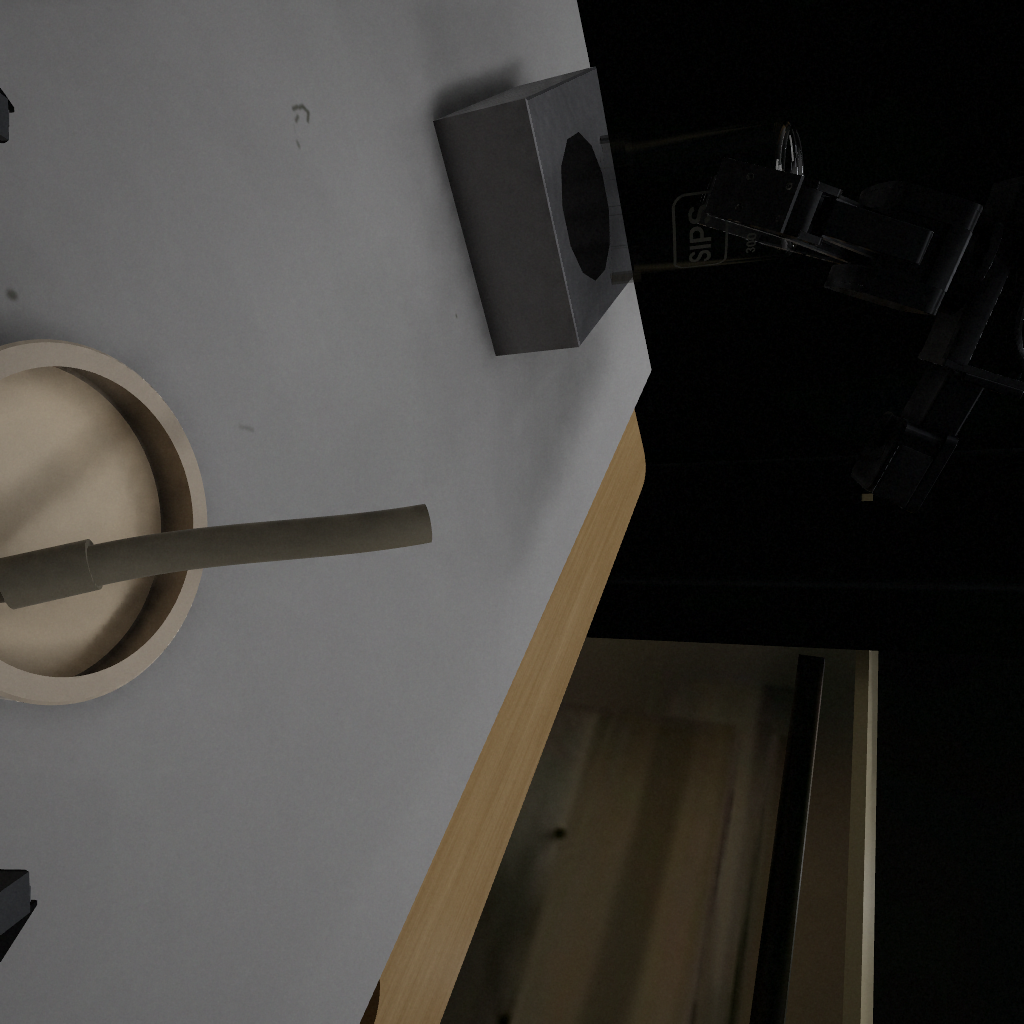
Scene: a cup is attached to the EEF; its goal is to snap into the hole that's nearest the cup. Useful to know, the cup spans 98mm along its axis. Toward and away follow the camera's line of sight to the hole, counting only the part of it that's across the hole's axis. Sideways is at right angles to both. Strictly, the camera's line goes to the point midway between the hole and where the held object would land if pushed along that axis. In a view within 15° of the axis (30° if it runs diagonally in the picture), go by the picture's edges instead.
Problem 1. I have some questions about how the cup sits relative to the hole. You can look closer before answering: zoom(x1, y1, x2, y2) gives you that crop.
zoom(470, 60, 790, 380)
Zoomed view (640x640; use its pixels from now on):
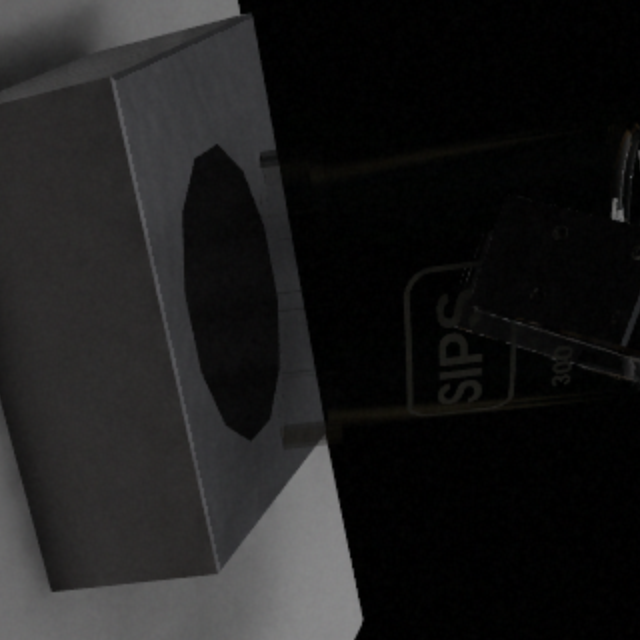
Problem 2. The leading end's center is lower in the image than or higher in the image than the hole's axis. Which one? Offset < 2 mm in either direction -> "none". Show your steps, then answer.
Leading end at (272, 304), hole at (234, 296)
Gap along the axis ≈ 10.8 mm
Pushed straight in, it lands at (234, 310)
Its miss has a component of 14.6 px toward the bottom of the picture
Scale that way ≈ 3.85 px/mm
Offset = 14.6 / 3.85 = 3.8 mm
Final answer: Lower
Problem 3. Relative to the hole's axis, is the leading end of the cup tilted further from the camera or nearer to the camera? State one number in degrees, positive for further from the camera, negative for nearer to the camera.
-16
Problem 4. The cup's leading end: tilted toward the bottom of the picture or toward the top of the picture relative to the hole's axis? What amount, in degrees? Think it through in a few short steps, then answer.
Leading end at (272, 304)
50 mm back along its center line: (460, 279)
If it were straight, that would be at (455, 271)
The difference has a component of 9.6 px toward the bottom of the picture
At about 4.02 px/mm, that's 9.6 / 4.02 = 2.4 mm
Its back end leans asin(2.4 / 50) = 3° that way, so its leading end points toward the top of the picture
Final answer: 3° up
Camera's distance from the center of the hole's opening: 49.7 cm
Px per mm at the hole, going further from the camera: 1.2
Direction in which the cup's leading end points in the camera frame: [-0.98, 0.07, 0.16]
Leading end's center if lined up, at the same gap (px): (272, 289)
